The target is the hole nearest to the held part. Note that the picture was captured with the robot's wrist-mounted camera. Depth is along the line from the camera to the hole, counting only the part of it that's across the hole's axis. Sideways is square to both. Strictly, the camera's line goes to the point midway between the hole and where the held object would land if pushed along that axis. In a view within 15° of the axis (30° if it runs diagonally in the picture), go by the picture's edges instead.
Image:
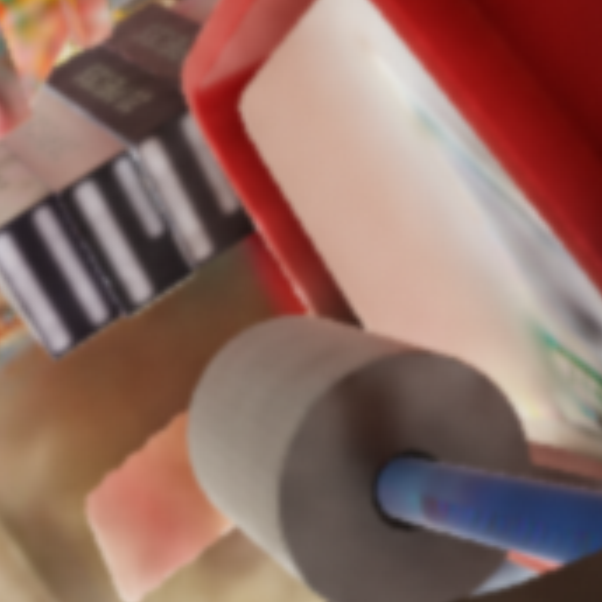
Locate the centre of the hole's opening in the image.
(410, 490)
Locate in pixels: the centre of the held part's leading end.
(394, 485)
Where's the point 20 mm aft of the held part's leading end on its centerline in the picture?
(480, 505)
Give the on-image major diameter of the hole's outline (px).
84
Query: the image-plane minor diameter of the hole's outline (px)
73
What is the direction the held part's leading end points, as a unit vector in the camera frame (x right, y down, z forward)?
[-0.57, -0.01, 0.82]
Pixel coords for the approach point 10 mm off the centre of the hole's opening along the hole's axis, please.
(442, 507)
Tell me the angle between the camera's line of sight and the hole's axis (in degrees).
27.0
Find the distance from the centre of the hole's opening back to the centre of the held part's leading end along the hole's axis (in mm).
1
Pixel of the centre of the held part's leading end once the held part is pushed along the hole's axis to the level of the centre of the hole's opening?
(391, 484)
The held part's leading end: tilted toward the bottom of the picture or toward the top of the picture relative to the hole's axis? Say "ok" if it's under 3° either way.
Down
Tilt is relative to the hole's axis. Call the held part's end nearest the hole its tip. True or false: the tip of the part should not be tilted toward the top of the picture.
False
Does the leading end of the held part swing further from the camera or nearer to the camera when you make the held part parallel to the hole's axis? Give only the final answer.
Further
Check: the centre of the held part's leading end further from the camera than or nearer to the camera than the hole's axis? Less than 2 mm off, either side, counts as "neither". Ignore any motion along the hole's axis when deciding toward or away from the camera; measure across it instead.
Nearer
